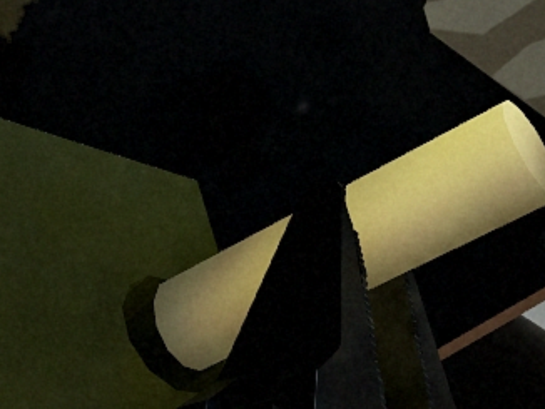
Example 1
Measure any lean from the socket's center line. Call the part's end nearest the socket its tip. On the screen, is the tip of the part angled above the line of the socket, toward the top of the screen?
Yes
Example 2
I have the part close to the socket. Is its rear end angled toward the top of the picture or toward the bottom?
Bottom
